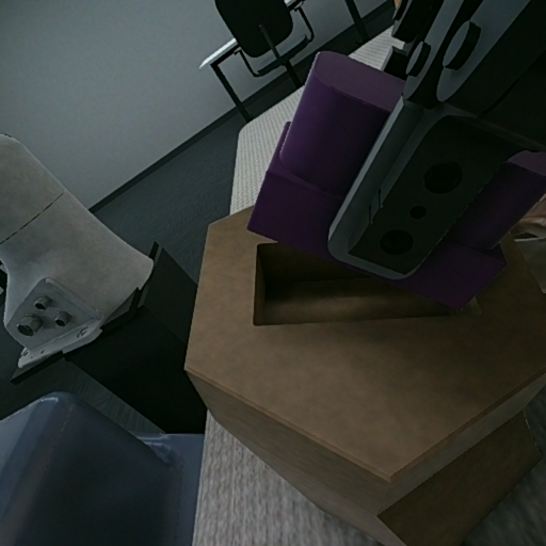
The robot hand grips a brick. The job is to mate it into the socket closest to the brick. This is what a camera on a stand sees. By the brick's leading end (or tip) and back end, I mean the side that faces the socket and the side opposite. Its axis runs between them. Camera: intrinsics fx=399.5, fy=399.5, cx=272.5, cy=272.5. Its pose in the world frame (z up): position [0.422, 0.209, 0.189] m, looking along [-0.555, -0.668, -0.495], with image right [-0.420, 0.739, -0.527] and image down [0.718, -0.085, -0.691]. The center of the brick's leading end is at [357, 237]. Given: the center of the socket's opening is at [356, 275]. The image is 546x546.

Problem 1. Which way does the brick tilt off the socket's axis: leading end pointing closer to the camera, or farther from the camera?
closer

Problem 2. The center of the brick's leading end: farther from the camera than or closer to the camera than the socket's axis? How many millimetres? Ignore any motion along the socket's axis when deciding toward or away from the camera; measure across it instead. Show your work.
Leading end at [357, 237], socket at [356, 275]
Gap along the axis ≈ 17.7 mm
Pushed straight in, it lands at [355, 275]
Its miss has a component of 0.9 px closer to the camera
Scale that way ≈ 2.34 px/mm
Offset = 0.9 / 2.34 = 0.4 mm
Answer: closer, 0.4 mm

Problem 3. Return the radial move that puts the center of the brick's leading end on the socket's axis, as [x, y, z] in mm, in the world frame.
[-0.5, 0.4, -0.2]

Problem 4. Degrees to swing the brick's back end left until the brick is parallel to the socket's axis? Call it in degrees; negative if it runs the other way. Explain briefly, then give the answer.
Leading end at [357, 237]
10 mm back along its center line: [374, 210]
If it were straight, that would be at [359, 210]
The difference has a component of 14.8 px right
At about 3.72 px/mm, that's 14.8 / 3.72 = 4.0 mm
Its back end leans asin(4.0 / 10) = 24° that way, so its leading end points left
Answer: 24

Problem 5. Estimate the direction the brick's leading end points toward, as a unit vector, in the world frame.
[0.24, -0.74, -0.63]

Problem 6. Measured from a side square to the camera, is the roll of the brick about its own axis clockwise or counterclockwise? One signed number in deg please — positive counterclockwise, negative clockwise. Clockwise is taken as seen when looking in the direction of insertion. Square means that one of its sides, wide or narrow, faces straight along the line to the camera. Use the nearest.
17

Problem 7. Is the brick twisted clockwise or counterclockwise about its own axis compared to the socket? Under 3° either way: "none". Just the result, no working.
clockwise

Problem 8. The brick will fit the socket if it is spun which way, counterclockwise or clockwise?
counterclockwise

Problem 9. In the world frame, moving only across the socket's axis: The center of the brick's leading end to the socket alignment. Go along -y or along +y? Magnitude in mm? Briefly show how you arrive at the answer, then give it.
Move right ≈ 0.5 mm, along [-0.25, 0.85, -0.46]
Move farther from the camera ≈ 0.4 mm, along [-0.97, -0.22, 0.12]
y: 0.5 × 0.85 + 0.4 × -0.22 = 0.3 mm
Answer: +y, 0.3 mm

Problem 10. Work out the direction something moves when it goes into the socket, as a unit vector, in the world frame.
[0.00, -0.47, -0.88]

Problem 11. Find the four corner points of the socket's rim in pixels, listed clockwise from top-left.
[256, 243], [448, 229], [482, 314], [252, 326]

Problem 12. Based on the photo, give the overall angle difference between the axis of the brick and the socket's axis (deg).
25°
